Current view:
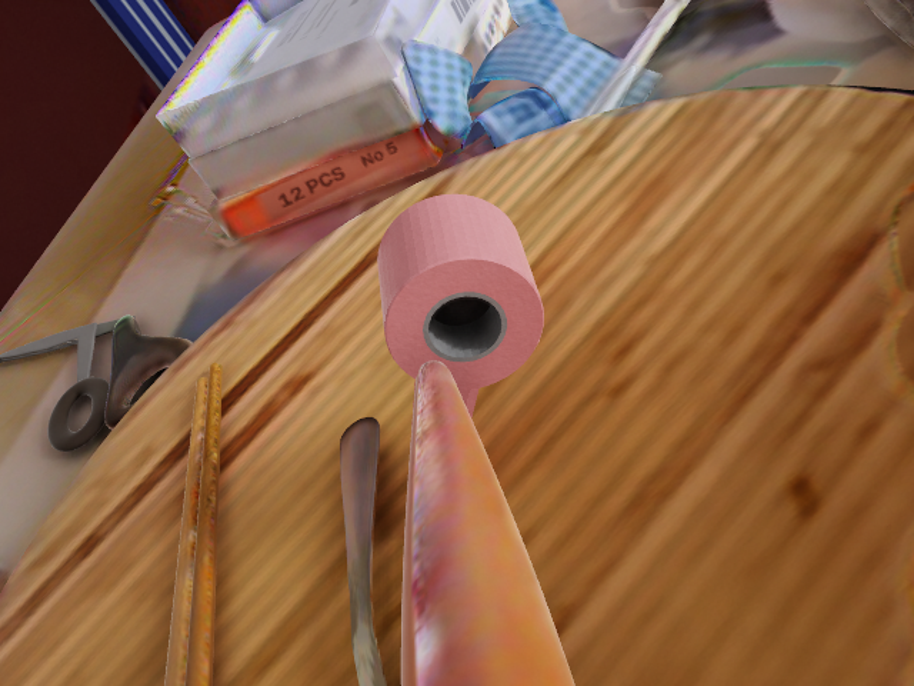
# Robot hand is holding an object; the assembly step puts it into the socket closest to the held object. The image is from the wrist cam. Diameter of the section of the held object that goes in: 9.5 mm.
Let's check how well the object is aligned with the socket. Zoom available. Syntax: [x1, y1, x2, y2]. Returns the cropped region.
[330, 260, 580, 510]
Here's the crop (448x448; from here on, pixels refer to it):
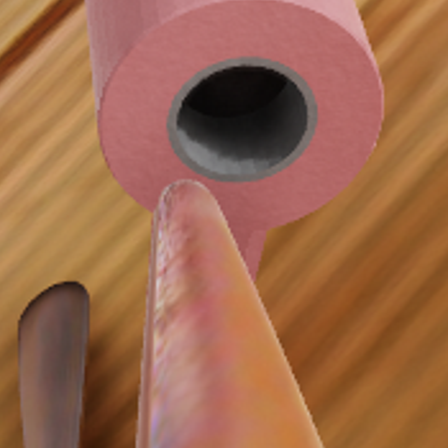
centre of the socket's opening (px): [242, 121]
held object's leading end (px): [183, 193]
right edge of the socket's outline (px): [307, 108]
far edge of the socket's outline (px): [251, 173]
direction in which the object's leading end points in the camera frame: [-0.12, -0.57, 0.82]
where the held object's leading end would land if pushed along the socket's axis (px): [175, 141]
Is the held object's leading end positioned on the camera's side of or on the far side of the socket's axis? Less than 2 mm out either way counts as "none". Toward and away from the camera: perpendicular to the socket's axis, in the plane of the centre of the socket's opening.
none
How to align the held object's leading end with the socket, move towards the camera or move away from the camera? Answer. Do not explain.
towards
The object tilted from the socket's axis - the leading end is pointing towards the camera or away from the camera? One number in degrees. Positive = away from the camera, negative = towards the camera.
0
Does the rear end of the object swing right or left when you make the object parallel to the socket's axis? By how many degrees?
0 degrees
